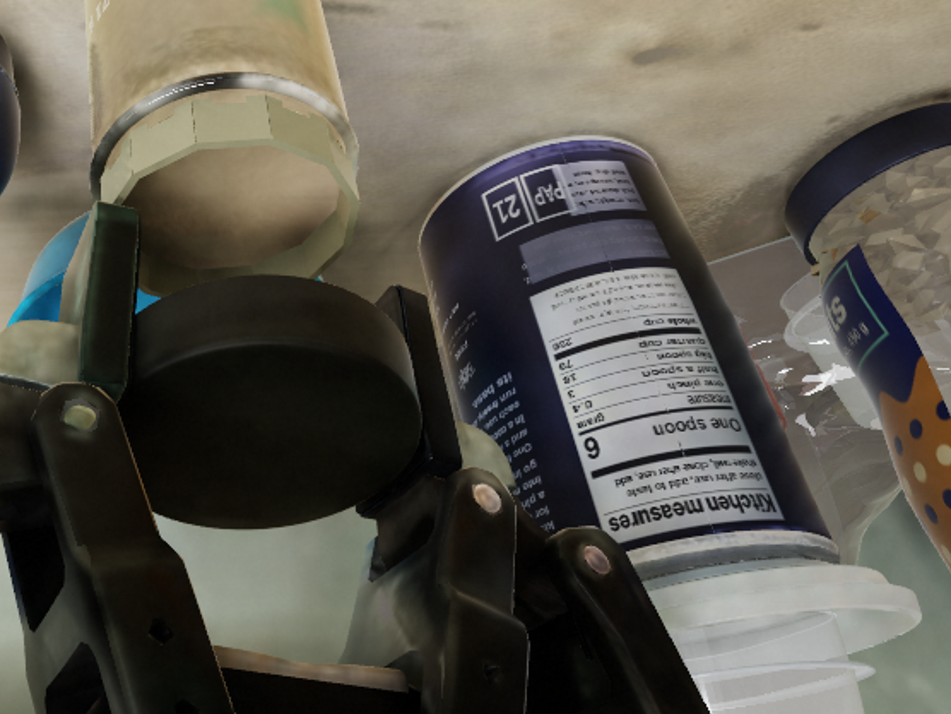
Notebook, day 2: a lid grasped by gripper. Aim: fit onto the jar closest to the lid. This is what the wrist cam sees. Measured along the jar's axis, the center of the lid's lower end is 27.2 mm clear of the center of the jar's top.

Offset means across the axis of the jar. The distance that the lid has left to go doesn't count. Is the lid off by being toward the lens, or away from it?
Away from the lens, 5.1 mm.
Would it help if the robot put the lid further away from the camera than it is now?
No
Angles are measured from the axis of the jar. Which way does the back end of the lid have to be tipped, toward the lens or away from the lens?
Away from the lens
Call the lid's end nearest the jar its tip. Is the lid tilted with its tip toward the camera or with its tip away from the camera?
It's tilted 10° with its tip away from the camera.
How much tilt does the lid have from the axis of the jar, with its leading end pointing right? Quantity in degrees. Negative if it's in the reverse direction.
2
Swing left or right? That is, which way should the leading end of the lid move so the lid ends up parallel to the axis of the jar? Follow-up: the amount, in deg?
left, 2 degrees
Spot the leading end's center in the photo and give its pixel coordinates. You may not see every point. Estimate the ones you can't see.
(252, 384)
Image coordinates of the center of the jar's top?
(230, 233)
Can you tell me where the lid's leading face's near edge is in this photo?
(240, 270)
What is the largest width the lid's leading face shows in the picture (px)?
313 px
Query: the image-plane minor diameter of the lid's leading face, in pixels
199 px
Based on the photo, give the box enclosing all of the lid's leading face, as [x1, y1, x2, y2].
[97, 270, 409, 470]
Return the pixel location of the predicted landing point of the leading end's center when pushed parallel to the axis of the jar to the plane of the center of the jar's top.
(236, 251)
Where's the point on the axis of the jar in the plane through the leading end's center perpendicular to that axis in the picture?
(246, 369)
